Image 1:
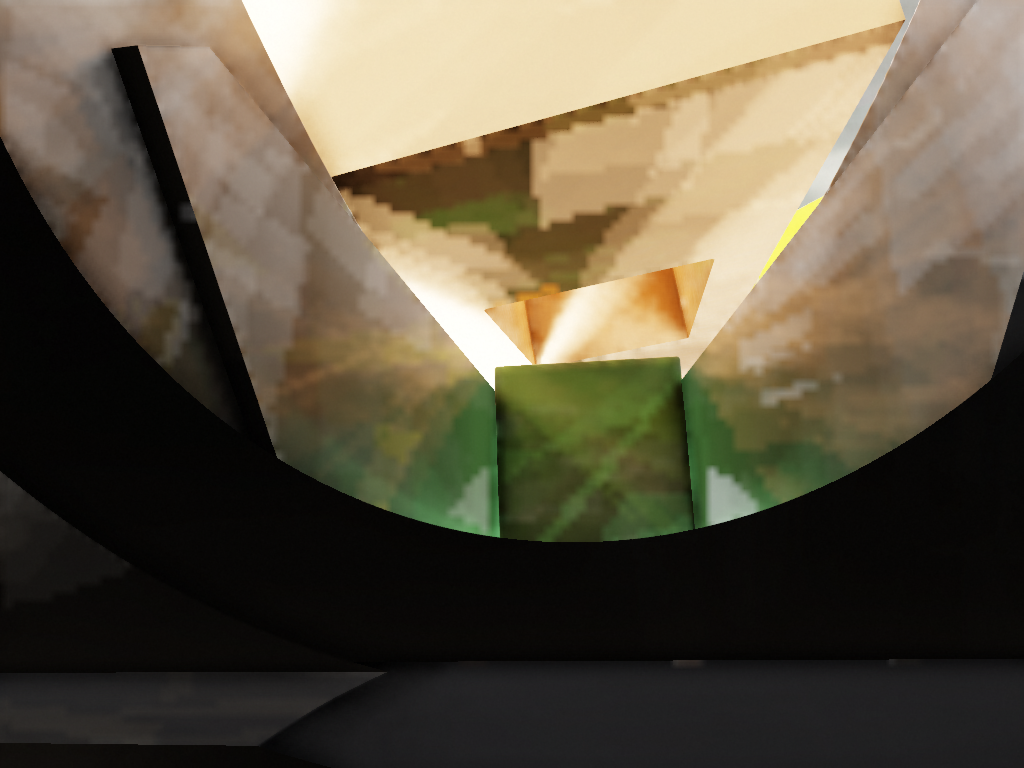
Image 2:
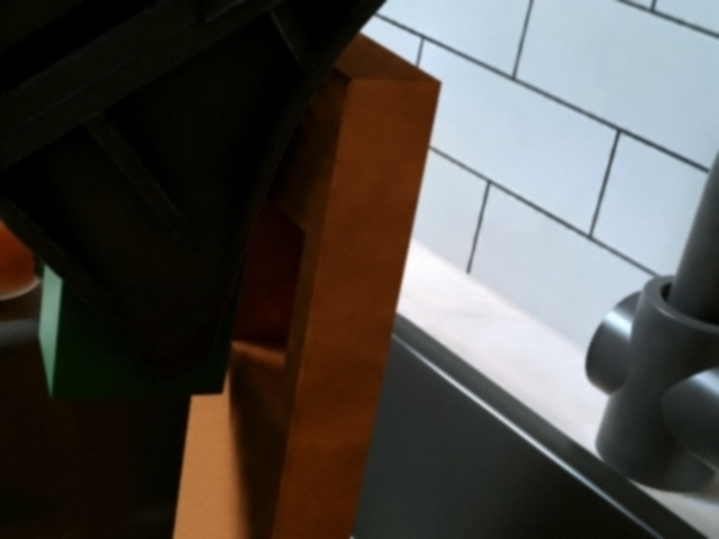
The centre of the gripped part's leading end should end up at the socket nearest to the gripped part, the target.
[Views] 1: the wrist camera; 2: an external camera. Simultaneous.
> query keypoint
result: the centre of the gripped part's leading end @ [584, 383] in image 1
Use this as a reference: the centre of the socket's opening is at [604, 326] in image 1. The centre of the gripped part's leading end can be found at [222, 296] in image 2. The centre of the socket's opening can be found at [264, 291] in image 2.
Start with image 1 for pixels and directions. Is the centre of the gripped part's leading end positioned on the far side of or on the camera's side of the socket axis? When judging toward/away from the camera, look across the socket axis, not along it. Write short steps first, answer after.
Image 1: leading end at [584, 383], socket at [604, 326]
Image 2: leading end at [222, 296], socket at [264, 291]
Let g be the gap along the axis, d the offset away from image 1's camera, and s the offset to the right in image 1
s ≈ -5.0 mm
In image 1 it looks 8.7 mm out along the axis: 0.97 g + 0.26 d + 0.01 s = 8.7
In image 2 it looks 0.6 mm across the axis (down is positive): 0.87 d + 0.49 s = 0.6
Solving: g = 8.1 mm, d = 3.5 mm
Answer: far side

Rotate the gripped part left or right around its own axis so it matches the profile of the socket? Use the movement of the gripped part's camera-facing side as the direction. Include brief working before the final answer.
Across its leading end, its midline runs from [509, 387] to [661, 379]
Matched to the socket, that would run from [510, 388] to [662, 377]
So it's rolled about 6° right
Answer: left

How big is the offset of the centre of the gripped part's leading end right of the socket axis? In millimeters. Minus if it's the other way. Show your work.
Leading end at [584, 383], socket at [604, 326]
Gap along the axis ≈ 8.1 mm
Pushed straight in, it lands at [575, 337]
Its miss has a component of 30.2 px left
Scale that way ≈ 6.03 px/mm
Offset = 30.2 / 6.03 = 5.0 mm
Answer: -5.0

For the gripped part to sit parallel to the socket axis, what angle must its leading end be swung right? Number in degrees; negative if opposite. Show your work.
Leading end at [584, 383]
20 mm back along its center line: [591, 504]
If it were straight, that would be at [606, 503]
The difference has a component of 15.3 px left
At about 6.2 px/mm, that's 15.3 / 6.2 = 2.5 mm
Its tail end leans asin(2.5 / 20) = 7° that way, so its leading end points right
Answer: -7

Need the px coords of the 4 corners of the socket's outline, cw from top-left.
[483, 309], [715, 258], [688, 338], [535, 368]

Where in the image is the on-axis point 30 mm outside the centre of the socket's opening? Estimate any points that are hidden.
[640, 510]

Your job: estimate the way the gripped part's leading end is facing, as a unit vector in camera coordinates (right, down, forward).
[-0.04, -0.98, 0.17]

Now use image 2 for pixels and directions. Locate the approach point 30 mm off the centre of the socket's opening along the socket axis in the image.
[138, 298]

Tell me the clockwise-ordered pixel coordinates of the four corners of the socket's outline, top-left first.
[252, 180], [305, 232], [277, 404], [229, 341]

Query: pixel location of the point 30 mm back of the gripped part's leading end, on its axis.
[90, 296]

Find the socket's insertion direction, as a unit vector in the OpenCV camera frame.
[0.88, -0.04, 0.47]

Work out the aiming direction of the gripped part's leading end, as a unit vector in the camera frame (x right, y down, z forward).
[0.93, 0.01, 0.37]

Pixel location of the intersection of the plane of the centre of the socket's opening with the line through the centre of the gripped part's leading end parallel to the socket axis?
[254, 294]

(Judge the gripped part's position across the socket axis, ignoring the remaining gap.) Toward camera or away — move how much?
6.1 mm toward the camera.

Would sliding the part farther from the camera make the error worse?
Yes
